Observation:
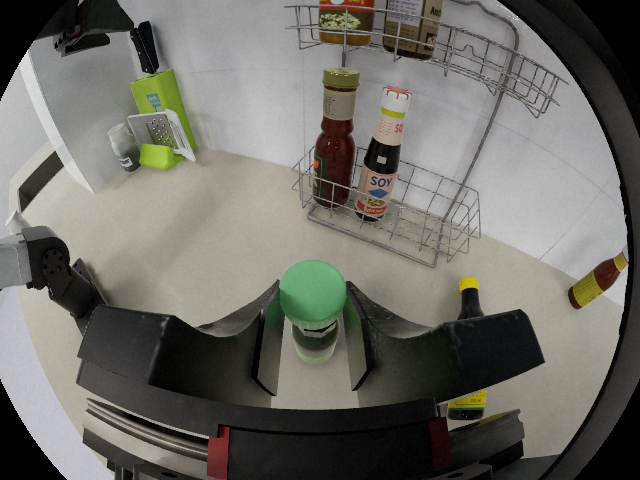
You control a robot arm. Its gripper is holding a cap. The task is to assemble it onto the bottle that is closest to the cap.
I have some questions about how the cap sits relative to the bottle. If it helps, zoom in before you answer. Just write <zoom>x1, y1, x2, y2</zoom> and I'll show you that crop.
<zoom>260, 240, 360, 340</zoom>
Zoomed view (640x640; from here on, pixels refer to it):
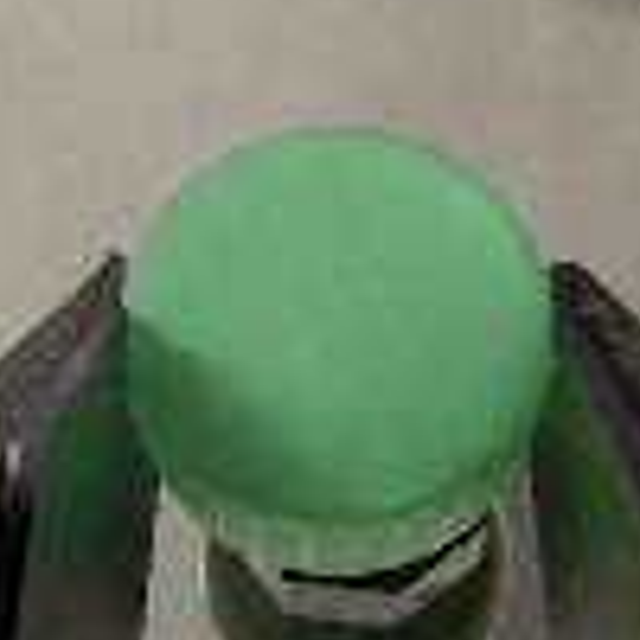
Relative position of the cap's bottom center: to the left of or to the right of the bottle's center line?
Left
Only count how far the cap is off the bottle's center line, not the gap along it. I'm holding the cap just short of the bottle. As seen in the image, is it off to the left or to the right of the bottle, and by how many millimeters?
To the left, 2 mm
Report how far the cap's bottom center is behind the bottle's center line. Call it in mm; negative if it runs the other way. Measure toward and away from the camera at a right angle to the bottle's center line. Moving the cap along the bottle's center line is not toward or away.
-2
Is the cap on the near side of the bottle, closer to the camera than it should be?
Yes
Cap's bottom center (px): (335, 385)
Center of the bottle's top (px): (357, 458)
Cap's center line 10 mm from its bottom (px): (336, 343)
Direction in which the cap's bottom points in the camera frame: [-0.03, 0.58, 0.82]
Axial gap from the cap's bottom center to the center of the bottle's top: 25 mm
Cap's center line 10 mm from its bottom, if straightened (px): (335, 340)
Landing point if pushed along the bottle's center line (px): (336, 475)
